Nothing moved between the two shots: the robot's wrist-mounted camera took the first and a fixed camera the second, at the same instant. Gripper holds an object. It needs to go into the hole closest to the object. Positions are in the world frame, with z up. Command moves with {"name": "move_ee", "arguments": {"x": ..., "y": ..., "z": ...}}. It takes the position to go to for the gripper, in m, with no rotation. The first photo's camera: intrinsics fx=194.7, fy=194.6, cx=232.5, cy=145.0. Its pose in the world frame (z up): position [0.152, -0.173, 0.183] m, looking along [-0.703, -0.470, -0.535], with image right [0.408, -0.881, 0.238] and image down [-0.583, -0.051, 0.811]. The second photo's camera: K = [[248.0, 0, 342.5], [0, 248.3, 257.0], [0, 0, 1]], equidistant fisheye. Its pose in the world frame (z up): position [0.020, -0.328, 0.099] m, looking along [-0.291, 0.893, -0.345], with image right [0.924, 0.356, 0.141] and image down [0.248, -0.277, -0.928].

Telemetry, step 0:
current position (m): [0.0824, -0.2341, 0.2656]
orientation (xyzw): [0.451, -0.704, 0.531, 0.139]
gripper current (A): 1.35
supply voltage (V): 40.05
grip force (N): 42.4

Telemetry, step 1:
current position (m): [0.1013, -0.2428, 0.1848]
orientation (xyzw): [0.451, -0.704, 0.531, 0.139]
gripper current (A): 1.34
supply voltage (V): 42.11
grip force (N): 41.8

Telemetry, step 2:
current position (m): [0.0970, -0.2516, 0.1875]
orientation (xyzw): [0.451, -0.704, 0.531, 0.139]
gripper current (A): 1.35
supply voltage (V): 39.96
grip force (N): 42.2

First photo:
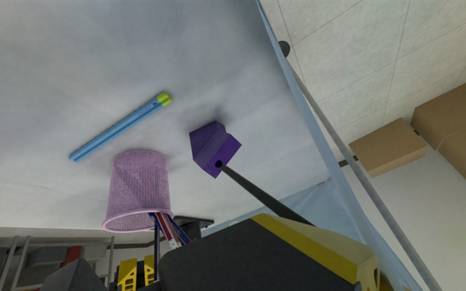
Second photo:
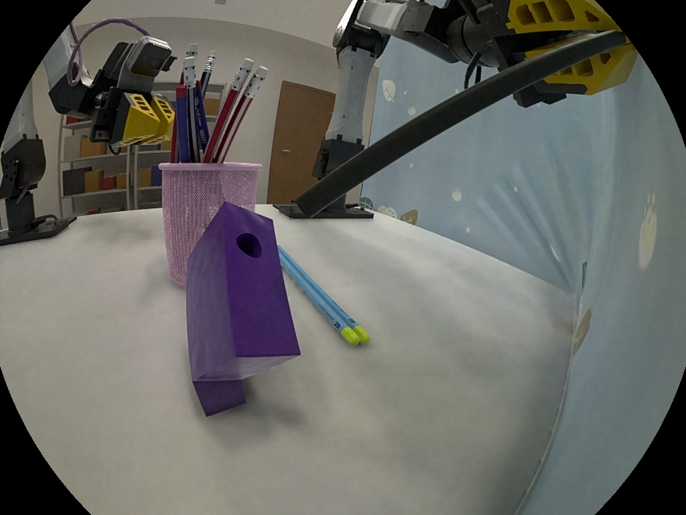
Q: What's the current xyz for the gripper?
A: [0.0970, -0.2516, 0.1875]
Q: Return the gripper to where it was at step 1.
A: {"name": "move_ee", "arguments": {"x": 0.1013, "y": -0.2428, "z": 0.1848}}
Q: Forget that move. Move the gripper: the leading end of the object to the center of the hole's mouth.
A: {"name": "move_ee", "arguments": {"x": 0.0802, "y": -0.2557, "z": 0.1728}}
